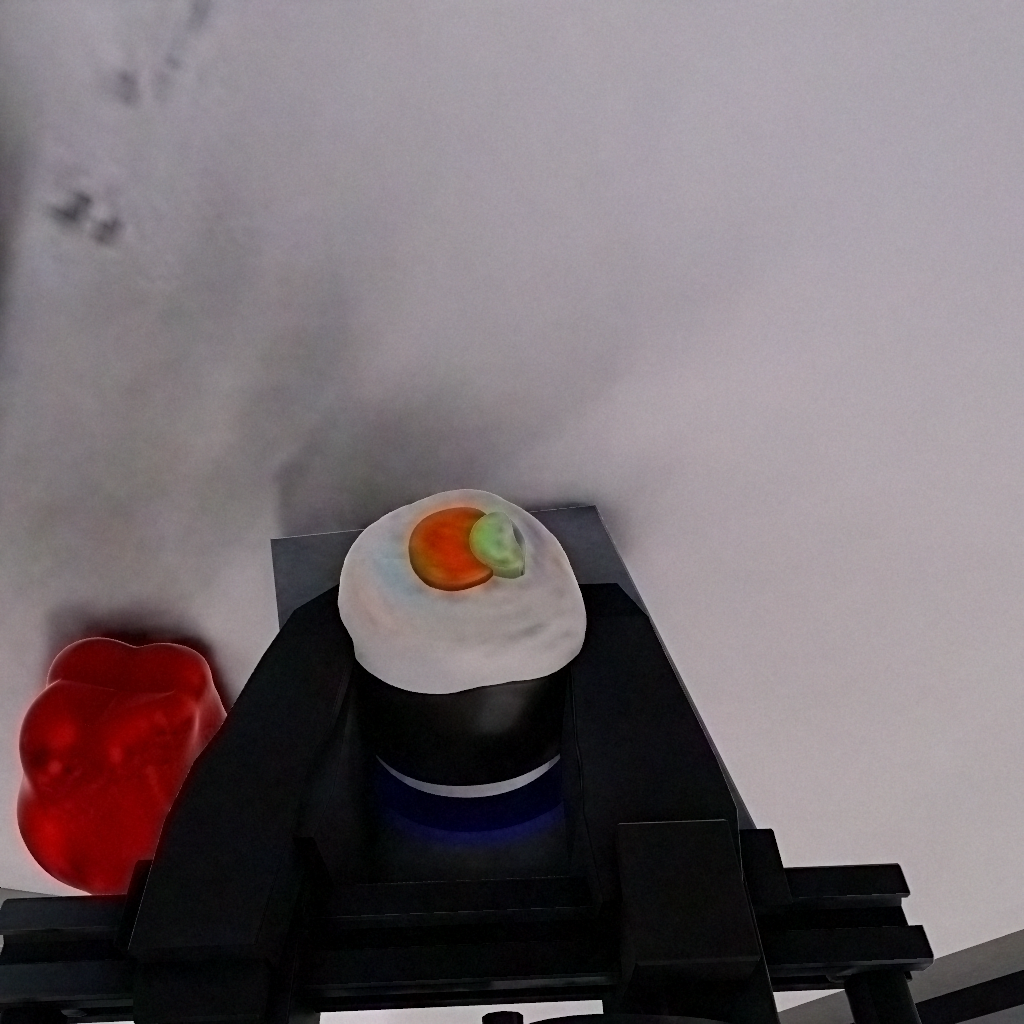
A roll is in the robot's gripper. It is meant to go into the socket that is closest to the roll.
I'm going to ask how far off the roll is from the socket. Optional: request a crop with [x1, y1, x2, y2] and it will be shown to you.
[260, 430, 690, 860]
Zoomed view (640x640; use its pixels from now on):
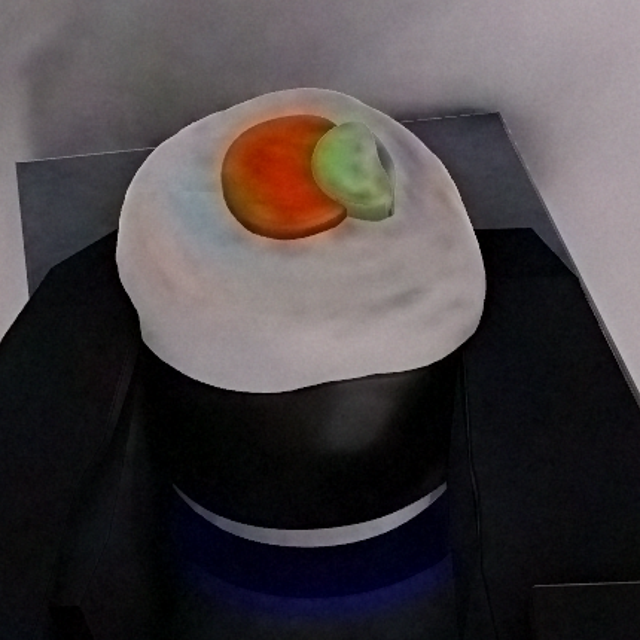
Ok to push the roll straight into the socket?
No. Tilt the roll's tail end 8° to the right, pivoting on its leading end. Move the roll 1 mm to the right and 2 mm nearer to the camera. Then guide it straight in.
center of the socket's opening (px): (312, 442)
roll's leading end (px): (313, 414)
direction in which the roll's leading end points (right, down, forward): [-0.01, 0.74, 0.67]
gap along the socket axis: 3 mm
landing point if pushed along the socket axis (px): (311, 426)
